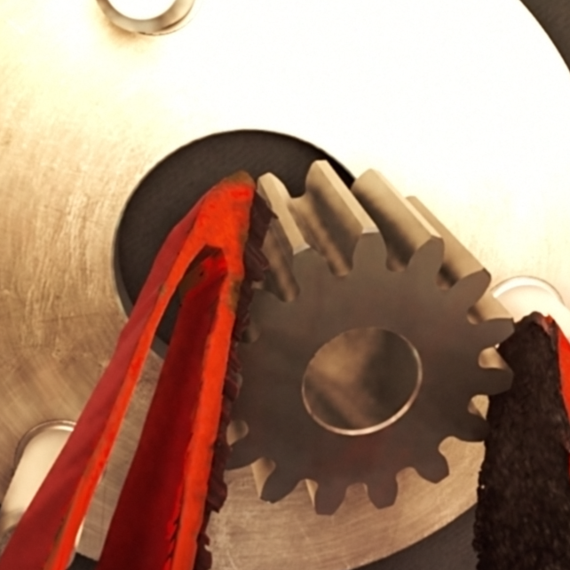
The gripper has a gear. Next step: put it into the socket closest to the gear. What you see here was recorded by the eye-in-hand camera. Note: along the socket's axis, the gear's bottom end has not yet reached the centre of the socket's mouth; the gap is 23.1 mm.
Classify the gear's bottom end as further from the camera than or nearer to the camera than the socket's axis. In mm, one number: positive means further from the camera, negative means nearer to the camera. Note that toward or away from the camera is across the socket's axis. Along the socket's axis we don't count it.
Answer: -2.0
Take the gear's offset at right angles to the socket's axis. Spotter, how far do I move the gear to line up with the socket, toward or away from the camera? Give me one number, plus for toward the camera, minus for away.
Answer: -2.0 mm
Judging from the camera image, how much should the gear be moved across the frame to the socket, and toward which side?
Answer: 10.3 mm toward the left
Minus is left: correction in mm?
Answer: -10.3 mm
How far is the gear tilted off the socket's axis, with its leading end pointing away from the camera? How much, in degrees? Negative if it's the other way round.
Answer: -9
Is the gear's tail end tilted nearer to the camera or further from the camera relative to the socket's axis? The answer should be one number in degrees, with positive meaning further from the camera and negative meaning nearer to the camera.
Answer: 9
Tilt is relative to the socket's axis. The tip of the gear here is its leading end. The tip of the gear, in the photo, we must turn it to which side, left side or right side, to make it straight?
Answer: right
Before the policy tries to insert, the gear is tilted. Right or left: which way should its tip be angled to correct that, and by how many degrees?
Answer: Right, 5 degrees
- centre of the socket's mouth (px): (249, 263)
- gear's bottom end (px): (315, 287)
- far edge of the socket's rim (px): (276, 386)
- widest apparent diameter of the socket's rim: 270 px
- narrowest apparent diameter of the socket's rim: 256 px
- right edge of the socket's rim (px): (381, 234)
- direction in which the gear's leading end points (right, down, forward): [-0.17, -0.30, 0.94]
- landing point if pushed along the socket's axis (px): (300, 242)
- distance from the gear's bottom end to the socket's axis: 10.5 mm
